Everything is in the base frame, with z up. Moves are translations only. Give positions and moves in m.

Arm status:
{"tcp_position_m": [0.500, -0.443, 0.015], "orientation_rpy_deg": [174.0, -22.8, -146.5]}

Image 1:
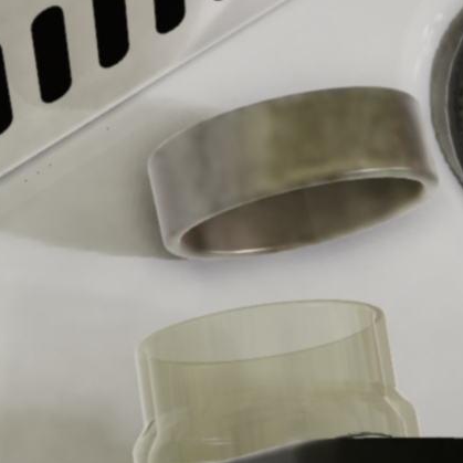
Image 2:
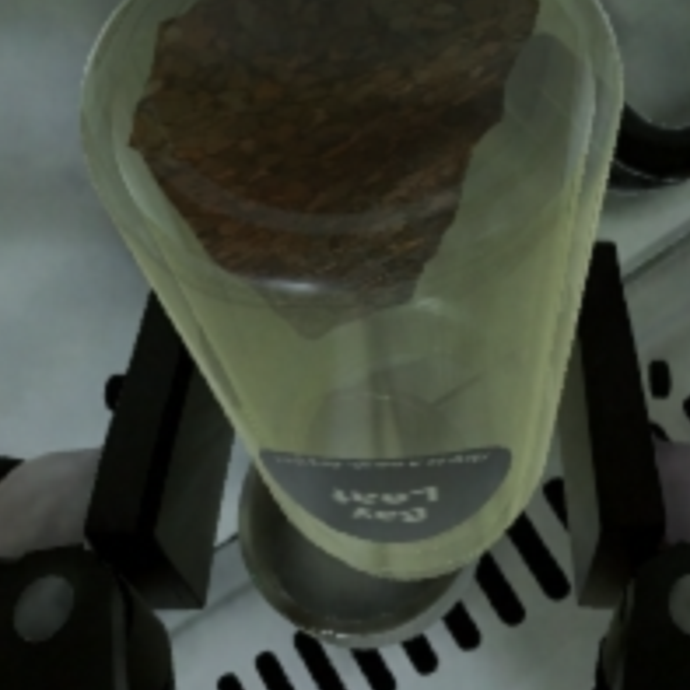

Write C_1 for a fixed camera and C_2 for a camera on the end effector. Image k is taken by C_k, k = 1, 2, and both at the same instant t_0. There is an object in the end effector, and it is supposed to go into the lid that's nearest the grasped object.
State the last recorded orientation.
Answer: [174.0, -22.8, -146.5]
